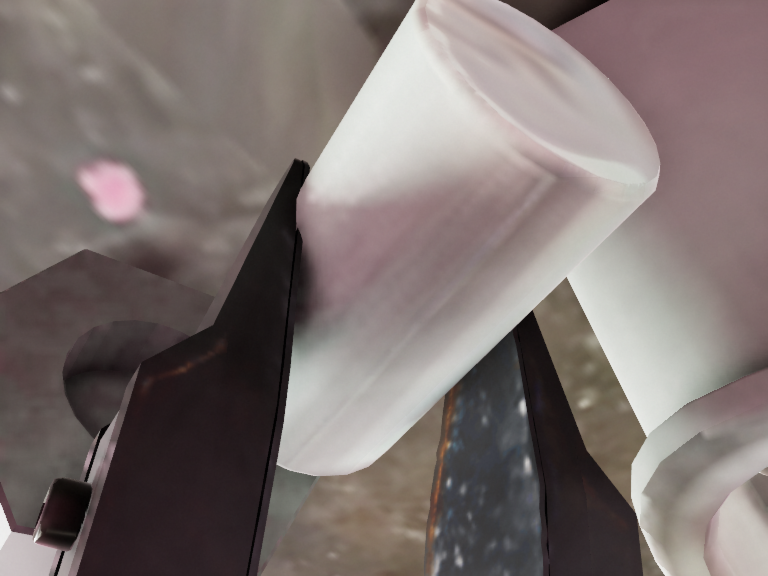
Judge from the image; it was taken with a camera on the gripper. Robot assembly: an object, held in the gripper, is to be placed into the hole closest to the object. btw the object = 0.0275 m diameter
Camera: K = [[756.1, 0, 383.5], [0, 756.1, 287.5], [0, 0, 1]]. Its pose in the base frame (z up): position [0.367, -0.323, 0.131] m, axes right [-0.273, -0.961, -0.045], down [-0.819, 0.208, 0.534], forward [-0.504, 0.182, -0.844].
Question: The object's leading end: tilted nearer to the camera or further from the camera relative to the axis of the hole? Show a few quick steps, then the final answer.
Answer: If it were straight, the object would be seen about 53° from end-on
It's seen about 43° from end-on
Its tail end leans 53 - 43 = 10° nearer to the camera, so its leading end points further from the camera
Answer: Further
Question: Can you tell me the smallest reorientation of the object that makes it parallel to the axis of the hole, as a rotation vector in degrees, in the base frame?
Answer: [7, 6, -3]
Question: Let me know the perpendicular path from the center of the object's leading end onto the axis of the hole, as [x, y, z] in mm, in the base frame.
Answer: [10.8, 9.3, -6.6]
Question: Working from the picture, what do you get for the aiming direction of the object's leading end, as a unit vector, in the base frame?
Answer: [-0.68, 0.72, -0.17]
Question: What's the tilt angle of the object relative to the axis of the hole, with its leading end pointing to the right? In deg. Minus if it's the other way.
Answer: 1
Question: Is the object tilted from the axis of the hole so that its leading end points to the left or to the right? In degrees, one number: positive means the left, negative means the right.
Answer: -1
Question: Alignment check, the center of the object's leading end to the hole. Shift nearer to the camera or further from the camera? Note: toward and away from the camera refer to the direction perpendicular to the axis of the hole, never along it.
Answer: Further
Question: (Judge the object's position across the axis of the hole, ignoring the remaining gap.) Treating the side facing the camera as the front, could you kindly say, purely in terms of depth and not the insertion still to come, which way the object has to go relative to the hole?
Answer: Toward the back
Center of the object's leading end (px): (302, 385)
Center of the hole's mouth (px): (162, 392)
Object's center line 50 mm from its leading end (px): (535, 94)
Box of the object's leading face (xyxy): [202, 302, 392, 481]
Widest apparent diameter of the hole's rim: 199 px
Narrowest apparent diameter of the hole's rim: 140 px
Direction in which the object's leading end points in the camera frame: [-0.50, 0.61, 0.61]
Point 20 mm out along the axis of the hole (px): (224, 298)
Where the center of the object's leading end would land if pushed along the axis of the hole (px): (239, 466)
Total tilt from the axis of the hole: 10 degrees
